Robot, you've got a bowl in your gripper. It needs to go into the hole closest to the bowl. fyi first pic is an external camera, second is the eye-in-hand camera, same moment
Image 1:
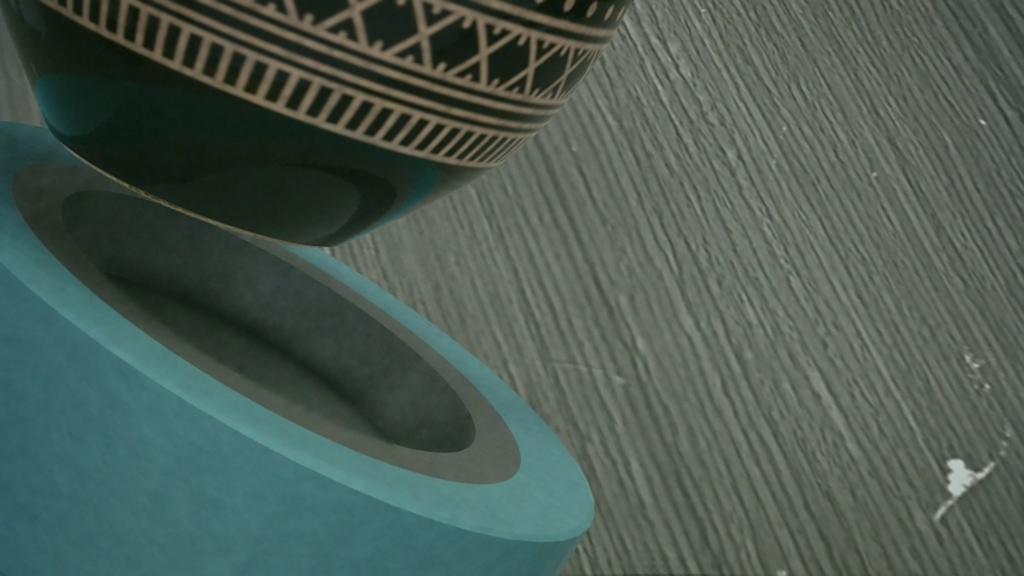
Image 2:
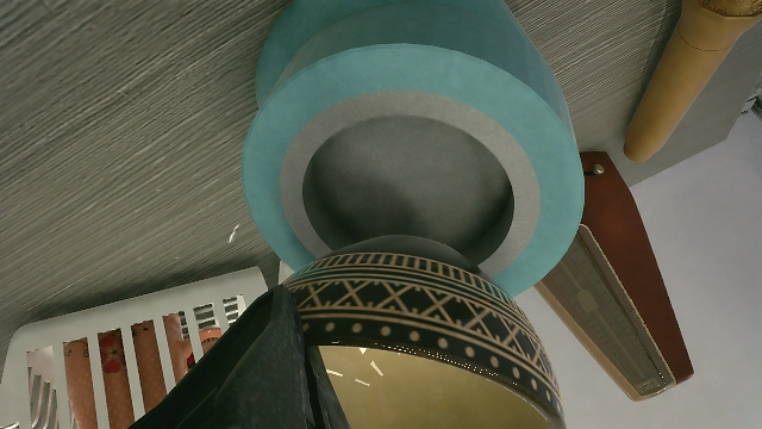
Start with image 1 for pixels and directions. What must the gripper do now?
Swing the bowl's rear end 8.1 degrees to the right, pivoting on its leading end. Shift the bowl 22.9 mm to the right and 4.9 mm away from the viewer. Then push it straight in.
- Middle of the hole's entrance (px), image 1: (272, 317)
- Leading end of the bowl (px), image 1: (195, 186)
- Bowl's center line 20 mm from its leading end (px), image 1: (238, 79)
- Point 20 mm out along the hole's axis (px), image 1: (329, 222)
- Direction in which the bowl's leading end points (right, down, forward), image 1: [-0.39, 0.90, 0.19]
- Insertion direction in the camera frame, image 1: [-0.51, 0.84, 0.20]
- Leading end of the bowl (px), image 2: (410, 277)
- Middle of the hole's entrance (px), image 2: (405, 208)
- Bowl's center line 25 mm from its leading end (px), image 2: (401, 332)
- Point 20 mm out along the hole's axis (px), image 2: (399, 243)
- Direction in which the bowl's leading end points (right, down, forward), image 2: [0.17, -0.74, 0.65]
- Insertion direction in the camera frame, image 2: [0.15, -0.64, 0.75]
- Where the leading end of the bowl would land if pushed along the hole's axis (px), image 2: (414, 251)
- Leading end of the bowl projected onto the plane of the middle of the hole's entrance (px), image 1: (154, 257)
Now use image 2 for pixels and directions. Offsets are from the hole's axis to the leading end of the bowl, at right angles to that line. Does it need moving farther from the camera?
No.
